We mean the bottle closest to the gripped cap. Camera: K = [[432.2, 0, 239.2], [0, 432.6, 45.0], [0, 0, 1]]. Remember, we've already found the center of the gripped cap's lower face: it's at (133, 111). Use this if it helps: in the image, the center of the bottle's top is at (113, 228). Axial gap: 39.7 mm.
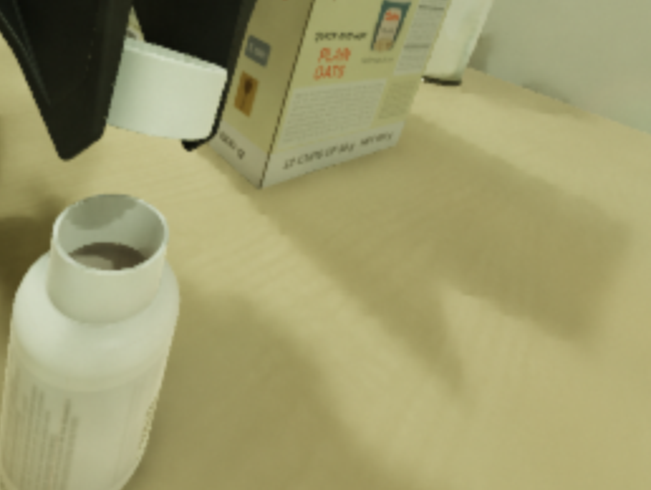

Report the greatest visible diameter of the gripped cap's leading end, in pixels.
166 px

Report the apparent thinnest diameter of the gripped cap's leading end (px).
34 px

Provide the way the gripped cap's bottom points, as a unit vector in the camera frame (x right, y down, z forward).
[-0.29, 0.96, -0.01]

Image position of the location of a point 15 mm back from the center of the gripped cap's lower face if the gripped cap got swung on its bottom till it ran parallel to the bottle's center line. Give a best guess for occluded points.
(141, 61)

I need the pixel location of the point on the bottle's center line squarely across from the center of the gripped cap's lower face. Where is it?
(134, 111)

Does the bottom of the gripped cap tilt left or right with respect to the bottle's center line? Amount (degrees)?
Left, 7°

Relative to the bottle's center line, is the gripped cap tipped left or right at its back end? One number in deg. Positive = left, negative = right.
-7

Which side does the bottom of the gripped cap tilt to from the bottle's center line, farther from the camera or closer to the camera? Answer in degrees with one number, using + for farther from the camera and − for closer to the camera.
-15

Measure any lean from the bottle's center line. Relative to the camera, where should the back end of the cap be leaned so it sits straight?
Toward the camera

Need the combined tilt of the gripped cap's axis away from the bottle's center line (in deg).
17°
